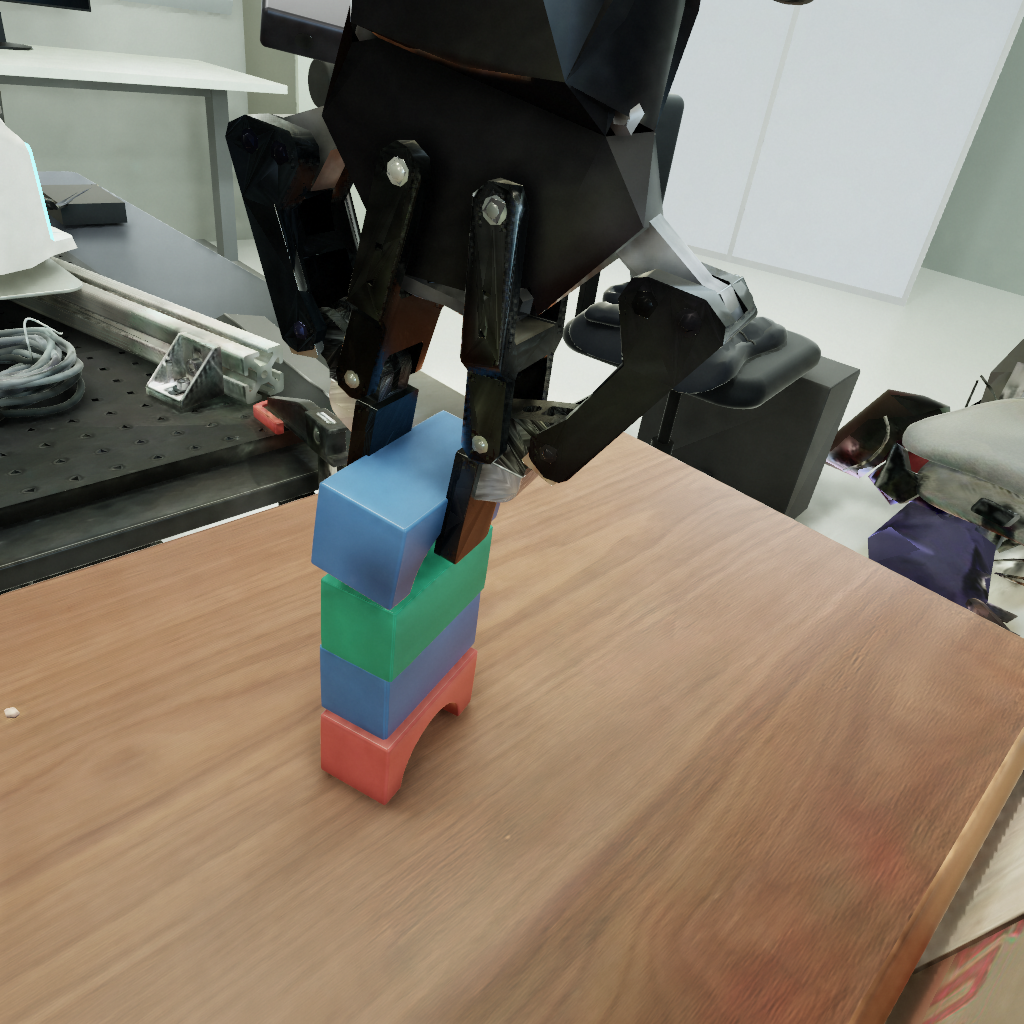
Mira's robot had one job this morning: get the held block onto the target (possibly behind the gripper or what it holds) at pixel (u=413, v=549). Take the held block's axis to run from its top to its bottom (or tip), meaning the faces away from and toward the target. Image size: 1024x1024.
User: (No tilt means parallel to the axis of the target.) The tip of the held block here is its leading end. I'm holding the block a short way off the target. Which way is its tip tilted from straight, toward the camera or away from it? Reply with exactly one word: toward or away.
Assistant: away

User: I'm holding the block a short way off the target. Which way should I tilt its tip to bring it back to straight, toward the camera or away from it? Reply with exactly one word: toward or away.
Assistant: toward

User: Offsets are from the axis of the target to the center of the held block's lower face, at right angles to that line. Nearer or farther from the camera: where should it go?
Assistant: farther

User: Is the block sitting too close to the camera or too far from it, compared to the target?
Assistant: Too close

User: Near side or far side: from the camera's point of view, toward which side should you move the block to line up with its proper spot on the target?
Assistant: Far side

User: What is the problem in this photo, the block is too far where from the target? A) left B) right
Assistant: A

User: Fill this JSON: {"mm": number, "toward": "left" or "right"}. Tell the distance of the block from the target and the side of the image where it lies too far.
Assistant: {"mm": 1, "toward": "left"}

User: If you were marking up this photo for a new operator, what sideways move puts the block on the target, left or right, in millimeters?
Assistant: Right, 1 mm

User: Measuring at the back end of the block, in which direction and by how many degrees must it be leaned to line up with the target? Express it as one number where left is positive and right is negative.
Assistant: +5.6°
